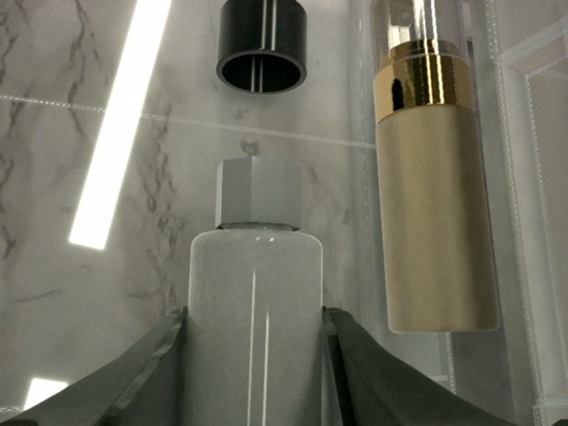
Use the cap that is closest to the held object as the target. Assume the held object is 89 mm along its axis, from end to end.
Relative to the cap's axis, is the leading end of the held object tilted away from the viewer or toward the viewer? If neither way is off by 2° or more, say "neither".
toward
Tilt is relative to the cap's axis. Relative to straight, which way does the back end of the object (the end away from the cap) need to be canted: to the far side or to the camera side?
Camera side
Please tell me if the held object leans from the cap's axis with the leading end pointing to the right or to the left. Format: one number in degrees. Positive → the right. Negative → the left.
-1
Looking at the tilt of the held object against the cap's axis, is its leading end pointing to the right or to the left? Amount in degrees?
left, 1°
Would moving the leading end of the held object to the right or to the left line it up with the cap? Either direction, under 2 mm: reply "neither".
neither
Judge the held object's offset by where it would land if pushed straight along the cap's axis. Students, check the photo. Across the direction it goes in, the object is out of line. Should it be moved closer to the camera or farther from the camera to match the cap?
Farther
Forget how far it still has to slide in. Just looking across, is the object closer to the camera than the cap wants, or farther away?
closer
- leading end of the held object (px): (259, 167)
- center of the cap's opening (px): (261, 74)
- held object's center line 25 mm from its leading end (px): (256, 260)
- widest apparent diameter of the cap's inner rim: 79 px
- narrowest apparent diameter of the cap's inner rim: 38 px
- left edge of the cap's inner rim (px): (221, 72)
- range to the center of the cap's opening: 17.0 cm
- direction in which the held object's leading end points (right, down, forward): [0.02, -0.98, 0.17]
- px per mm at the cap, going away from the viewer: 1.6
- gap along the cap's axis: 34.3 mm
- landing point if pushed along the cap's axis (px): (263, 52)
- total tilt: 4°
